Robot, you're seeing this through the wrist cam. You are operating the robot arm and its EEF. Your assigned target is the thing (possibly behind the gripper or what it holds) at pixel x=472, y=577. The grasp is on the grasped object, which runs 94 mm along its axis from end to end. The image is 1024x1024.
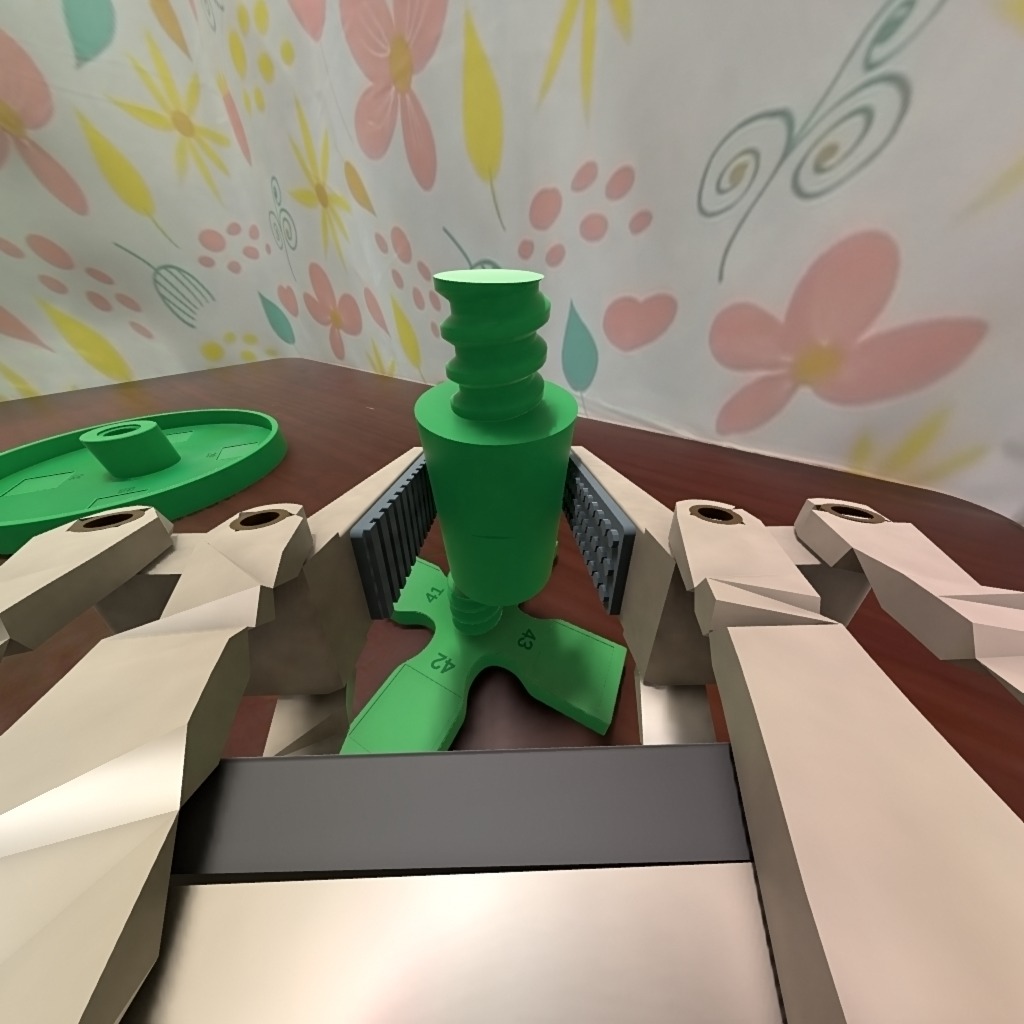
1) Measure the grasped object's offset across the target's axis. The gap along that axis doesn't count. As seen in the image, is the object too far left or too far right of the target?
Too far right

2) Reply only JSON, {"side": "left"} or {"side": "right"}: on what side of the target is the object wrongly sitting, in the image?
{"side": "right"}

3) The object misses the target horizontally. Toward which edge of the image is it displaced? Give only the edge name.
right

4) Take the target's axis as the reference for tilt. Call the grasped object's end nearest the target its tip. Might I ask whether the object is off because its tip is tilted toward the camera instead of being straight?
No

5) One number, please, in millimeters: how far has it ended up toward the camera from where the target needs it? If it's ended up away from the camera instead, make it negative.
-2.0 mm

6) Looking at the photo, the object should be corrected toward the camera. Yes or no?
Yes

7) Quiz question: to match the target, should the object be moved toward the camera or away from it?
Toward it
